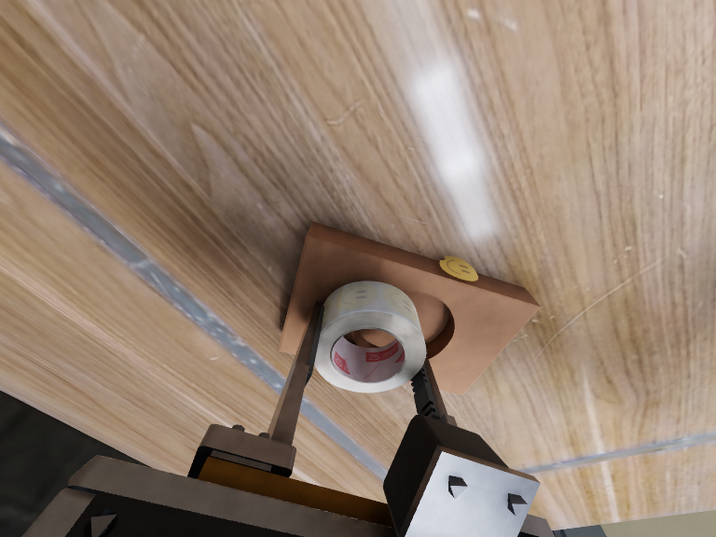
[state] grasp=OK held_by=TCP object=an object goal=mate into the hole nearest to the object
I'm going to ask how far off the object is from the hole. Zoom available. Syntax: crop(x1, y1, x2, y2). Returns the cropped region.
crop(210, 170, 480, 440)
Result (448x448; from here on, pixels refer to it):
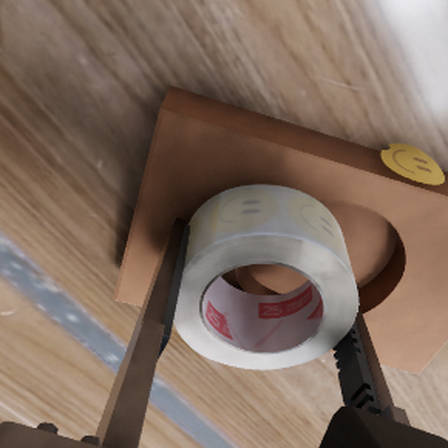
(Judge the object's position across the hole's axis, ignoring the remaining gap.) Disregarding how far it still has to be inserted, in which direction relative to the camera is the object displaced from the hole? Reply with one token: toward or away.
toward
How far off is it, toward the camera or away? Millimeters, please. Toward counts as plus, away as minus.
+12.5 mm
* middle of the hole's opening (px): [319, 267]
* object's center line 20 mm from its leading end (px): [261, 288]
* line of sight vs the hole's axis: 44.7°
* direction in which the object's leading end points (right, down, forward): [0.04, -0.50, 0.86]
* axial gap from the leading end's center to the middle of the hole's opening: 2.2 mm
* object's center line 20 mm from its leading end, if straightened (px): [261, 289]
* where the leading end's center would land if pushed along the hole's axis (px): [261, 248]
